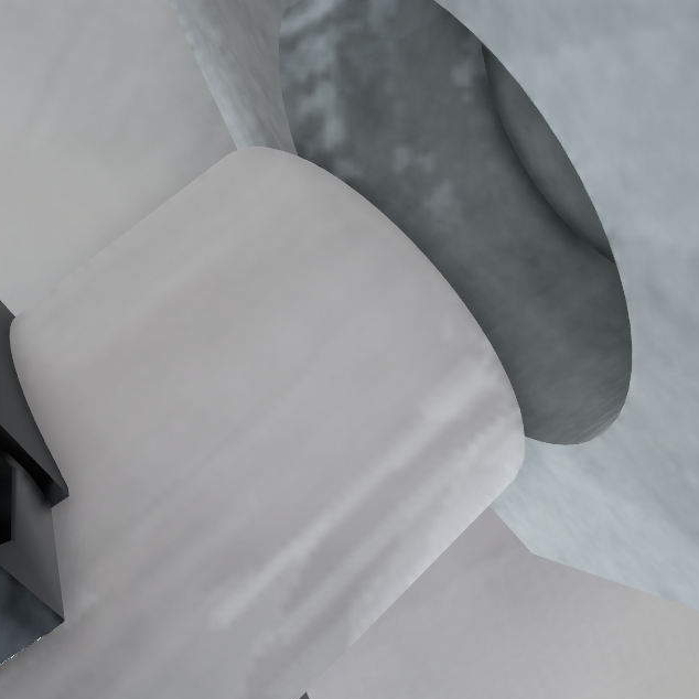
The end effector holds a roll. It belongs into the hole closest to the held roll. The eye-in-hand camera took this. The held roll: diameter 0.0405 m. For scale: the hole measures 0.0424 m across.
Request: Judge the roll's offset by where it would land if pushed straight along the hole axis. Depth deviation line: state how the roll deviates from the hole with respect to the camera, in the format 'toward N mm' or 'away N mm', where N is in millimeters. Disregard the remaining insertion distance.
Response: away 12.8 mm

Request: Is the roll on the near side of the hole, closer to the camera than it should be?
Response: No

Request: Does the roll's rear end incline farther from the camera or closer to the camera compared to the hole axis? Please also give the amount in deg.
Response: Closer, 2 degrees

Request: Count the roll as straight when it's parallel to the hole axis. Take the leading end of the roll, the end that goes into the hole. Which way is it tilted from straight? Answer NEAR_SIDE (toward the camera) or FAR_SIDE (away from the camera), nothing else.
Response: FAR_SIDE

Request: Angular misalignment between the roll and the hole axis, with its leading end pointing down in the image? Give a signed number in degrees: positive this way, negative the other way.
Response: -6

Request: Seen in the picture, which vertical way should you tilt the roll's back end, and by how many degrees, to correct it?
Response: Up, 6°

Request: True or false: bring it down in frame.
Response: False

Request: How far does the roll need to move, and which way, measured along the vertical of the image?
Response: 3.3 mm toward the top
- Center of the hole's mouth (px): [431, 236]
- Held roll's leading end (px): [371, 323]
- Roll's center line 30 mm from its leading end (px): [130, 537]
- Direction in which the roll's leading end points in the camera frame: [0.71, -0.66, 0.25]
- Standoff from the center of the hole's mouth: 4.4 mm
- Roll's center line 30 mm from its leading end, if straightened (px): [107, 507]
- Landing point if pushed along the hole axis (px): [405, 299]
